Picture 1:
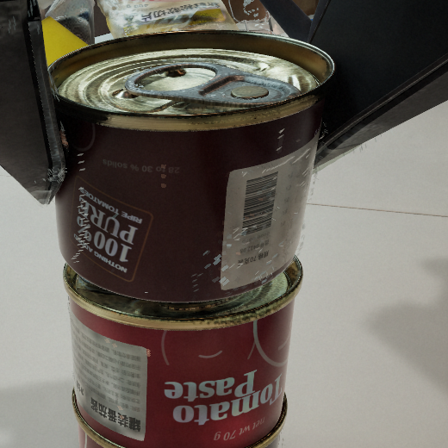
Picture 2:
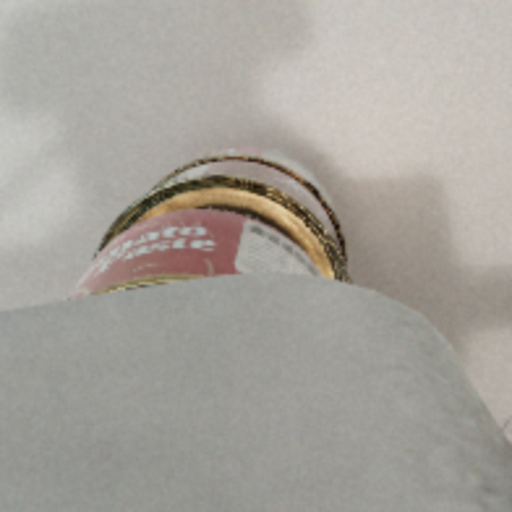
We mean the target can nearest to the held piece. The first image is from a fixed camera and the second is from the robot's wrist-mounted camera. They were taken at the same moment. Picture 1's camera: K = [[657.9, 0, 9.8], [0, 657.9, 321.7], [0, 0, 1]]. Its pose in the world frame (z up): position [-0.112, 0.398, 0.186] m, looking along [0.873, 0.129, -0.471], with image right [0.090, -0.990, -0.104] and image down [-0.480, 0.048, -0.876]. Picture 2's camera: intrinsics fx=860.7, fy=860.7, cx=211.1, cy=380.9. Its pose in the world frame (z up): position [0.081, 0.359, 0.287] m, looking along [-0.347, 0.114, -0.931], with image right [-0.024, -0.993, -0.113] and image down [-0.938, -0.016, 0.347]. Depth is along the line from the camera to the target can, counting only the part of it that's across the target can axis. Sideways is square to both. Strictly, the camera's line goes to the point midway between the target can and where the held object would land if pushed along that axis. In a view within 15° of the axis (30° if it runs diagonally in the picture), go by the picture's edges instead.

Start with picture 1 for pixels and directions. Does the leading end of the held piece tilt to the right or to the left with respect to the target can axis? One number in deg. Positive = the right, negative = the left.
-2
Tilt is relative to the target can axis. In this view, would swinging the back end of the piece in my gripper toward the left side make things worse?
No
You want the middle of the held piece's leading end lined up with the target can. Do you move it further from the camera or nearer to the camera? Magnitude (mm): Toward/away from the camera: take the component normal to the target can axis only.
further, 2.9 mm
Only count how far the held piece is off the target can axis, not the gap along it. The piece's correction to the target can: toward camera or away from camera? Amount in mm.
Away from camera, 2.9 mm.
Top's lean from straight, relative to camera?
8° toward the camera.
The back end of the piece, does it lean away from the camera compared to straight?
No
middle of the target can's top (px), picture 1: (177, 263)
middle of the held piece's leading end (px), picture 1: (175, 242)
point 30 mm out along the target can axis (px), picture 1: (180, 135)
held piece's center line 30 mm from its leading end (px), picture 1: (183, 112)
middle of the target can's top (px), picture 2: (217, 312)
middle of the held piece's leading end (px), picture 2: (208, 335)
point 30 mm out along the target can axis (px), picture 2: (198, 361)
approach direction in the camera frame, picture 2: [0.11, -0.35, 0.93]
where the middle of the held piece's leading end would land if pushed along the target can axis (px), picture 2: (212, 326)
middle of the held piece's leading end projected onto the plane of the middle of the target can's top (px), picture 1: (175, 269)
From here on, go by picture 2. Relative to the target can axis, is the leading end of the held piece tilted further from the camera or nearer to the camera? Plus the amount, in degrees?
nearer, 7°
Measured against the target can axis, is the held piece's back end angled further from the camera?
yes
